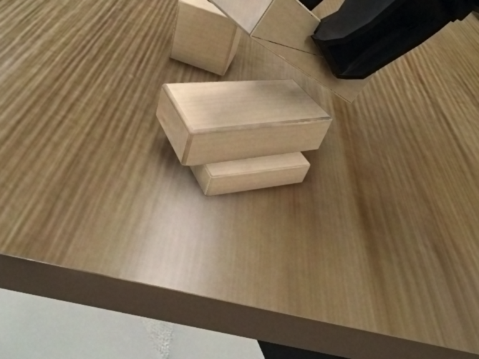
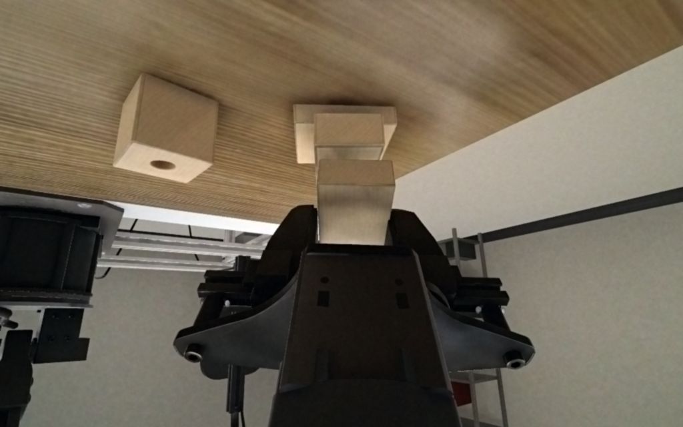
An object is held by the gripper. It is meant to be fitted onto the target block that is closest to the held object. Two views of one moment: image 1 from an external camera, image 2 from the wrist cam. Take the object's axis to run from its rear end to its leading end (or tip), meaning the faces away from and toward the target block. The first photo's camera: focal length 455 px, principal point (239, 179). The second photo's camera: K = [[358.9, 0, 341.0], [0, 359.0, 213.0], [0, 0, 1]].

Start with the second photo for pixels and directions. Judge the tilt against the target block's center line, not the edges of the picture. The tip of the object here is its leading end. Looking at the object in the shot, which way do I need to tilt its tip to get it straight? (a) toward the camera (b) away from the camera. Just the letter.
a
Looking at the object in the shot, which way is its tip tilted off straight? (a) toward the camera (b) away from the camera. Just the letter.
b
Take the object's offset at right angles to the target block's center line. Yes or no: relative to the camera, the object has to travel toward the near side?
No
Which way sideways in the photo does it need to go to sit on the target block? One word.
left
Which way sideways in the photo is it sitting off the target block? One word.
right
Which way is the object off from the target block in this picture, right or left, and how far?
Right, 2.6 mm
